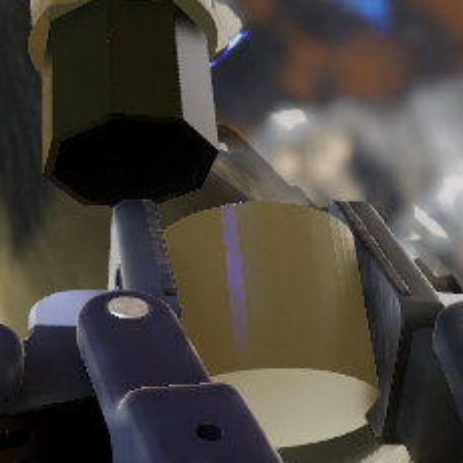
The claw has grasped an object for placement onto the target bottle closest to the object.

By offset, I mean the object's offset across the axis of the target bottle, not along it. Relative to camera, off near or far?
Far
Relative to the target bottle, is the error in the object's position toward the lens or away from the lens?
Away from the lens
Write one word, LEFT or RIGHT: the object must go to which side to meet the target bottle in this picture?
LEFT
